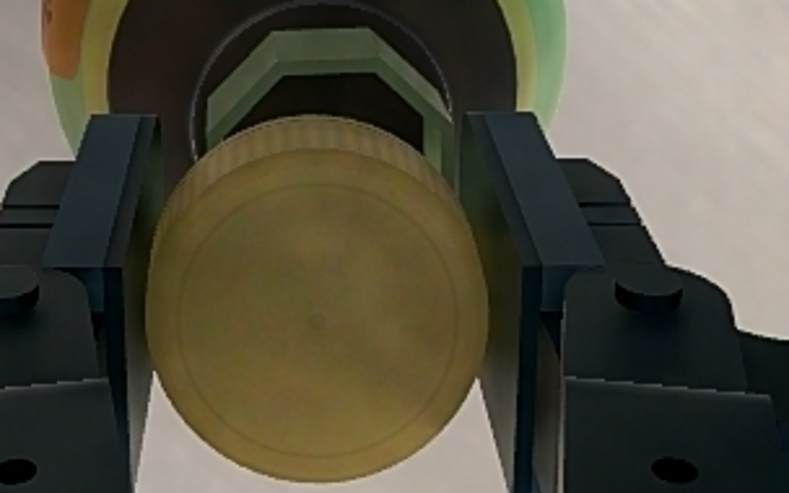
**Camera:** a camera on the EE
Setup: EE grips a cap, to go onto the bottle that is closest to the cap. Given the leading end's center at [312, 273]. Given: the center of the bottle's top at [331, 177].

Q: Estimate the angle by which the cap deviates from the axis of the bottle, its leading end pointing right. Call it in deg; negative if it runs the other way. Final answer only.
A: 0

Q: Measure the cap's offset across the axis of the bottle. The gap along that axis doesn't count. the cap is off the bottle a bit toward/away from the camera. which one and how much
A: away, 8 mm

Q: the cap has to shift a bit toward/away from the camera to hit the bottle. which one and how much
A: toward, 8 mm

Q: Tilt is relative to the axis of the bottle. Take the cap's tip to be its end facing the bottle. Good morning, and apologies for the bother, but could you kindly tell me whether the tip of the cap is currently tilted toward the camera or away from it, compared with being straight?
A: Away

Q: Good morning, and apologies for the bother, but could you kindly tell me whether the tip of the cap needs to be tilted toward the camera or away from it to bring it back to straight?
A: Toward
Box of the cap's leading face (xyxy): [150, 112, 475, 431]
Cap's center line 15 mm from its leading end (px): [317, 317]
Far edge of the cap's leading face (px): [339, 429]
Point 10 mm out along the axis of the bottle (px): [338, 211]
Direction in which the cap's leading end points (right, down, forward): [0.02, -0.10, 0.99]
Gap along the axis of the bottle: 5 mm
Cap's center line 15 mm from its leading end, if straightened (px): [321, 337]
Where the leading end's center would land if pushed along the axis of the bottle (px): [310, 254]
